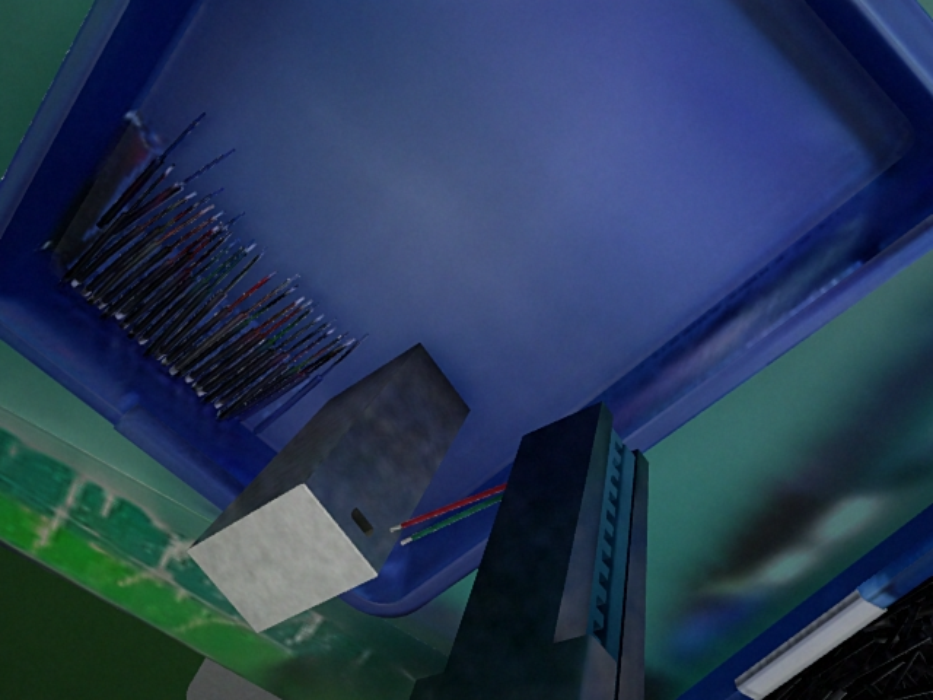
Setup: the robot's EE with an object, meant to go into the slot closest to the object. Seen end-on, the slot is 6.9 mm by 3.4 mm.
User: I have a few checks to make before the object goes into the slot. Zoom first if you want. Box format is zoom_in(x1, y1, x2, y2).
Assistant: zoom_in(300, 420, 540, 660)
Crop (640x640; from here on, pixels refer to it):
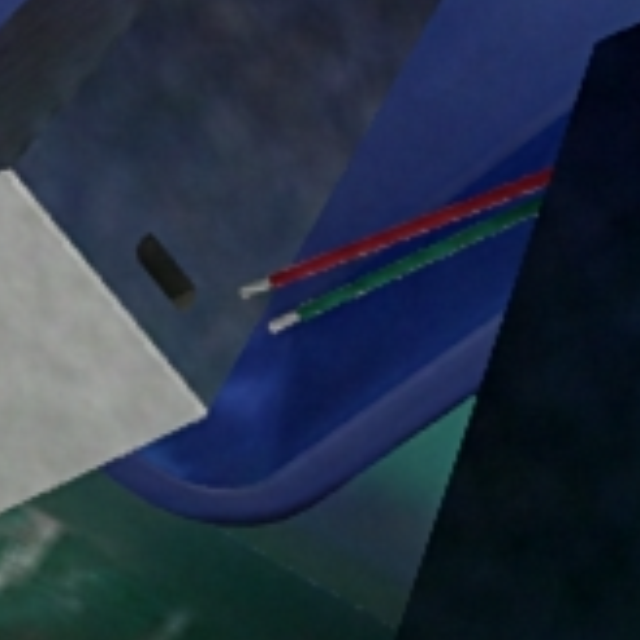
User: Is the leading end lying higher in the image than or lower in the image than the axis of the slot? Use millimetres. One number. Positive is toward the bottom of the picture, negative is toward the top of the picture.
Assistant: 5.7
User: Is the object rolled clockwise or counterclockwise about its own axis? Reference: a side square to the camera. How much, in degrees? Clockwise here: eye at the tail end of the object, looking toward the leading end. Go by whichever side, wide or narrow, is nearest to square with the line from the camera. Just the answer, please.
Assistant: Counterclockwise, 28°
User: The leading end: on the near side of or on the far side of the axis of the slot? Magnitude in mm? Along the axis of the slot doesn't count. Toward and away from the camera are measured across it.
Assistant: Near side, 2.1 mm
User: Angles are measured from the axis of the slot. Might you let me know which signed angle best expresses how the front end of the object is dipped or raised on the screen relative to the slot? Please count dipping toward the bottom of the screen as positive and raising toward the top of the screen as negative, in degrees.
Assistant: -3°
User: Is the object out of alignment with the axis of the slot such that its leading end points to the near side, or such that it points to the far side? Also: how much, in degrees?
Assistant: Far side, 4°
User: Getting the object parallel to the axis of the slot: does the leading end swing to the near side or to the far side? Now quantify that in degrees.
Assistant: Near side, 4°
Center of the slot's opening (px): (166, 272)
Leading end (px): (256, 309)
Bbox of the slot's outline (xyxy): [136, 234, 196, 311]
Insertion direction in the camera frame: [-0.77, 0.47, 0.43]
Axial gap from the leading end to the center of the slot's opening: 8.0 mm
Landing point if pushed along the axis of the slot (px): (182, 346)
